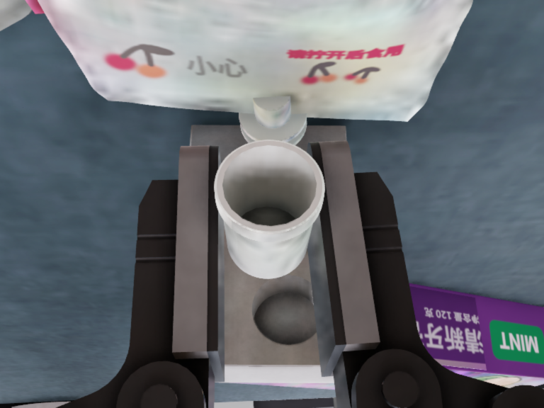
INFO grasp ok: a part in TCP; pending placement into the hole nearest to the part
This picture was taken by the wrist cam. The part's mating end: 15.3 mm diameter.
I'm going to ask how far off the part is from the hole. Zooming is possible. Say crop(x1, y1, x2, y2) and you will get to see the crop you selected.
crop(110, 98, 420, 408)
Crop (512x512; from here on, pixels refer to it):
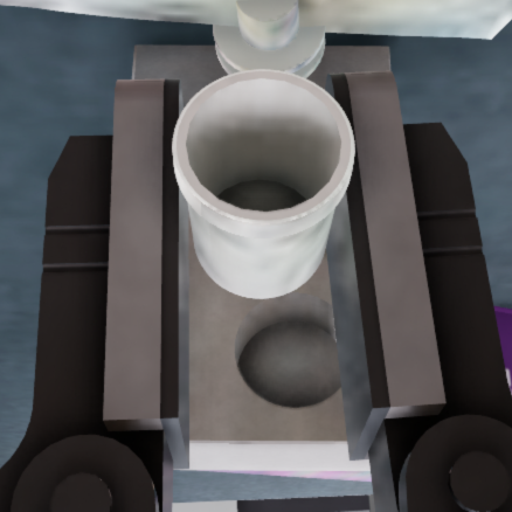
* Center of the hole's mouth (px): [294, 348]
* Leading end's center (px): [259, 243]
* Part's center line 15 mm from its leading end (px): [262, 177]
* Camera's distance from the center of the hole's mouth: 16.5 cm
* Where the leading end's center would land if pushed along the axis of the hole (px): [261, 379]

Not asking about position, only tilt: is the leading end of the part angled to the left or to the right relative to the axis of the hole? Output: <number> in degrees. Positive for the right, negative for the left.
-1

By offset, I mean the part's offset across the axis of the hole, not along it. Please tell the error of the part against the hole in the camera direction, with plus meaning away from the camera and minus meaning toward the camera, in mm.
-5.2 mm

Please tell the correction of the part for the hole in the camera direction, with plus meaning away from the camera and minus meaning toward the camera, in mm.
+5.2 mm

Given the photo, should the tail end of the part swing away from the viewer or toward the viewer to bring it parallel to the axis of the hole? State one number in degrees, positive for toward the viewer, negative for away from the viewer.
1
